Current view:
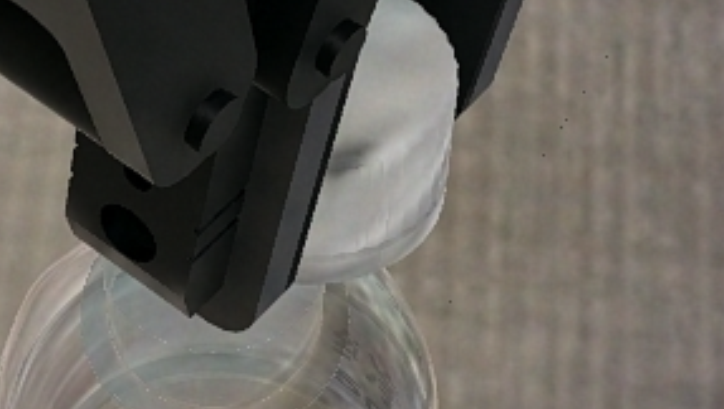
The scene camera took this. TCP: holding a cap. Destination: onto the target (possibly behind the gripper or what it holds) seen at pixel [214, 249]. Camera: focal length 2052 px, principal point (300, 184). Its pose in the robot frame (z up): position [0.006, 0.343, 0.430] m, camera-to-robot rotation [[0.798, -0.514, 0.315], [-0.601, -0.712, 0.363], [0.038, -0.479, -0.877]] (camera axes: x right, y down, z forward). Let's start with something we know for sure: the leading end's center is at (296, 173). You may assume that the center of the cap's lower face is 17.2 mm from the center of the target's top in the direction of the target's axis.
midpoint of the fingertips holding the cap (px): (297, 119)
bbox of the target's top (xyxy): [99, 150, 327, 354]
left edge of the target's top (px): (100, 245)
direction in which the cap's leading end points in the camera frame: [-0.05, 0.69, 0.72]
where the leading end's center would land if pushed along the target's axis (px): (291, 249)
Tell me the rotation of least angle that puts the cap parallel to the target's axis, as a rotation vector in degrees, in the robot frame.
[12, -10, 0]
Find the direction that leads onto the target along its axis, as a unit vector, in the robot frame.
[0.00, 0.00, -1.00]
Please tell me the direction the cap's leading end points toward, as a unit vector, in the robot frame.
[-0.17, -0.20, -0.96]
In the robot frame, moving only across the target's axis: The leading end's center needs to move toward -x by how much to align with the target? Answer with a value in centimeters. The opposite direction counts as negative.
0.7
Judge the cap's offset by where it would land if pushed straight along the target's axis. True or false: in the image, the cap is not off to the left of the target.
True
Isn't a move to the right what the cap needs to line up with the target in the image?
No
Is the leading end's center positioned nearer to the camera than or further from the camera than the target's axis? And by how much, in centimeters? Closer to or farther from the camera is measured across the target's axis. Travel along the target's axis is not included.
0.0 cm
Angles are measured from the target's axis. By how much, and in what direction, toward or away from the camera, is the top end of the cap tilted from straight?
15° away from the camera
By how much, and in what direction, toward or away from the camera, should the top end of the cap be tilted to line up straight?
15° toward the camera
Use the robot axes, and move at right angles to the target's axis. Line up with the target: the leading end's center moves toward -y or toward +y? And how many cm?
0.5 cm +y
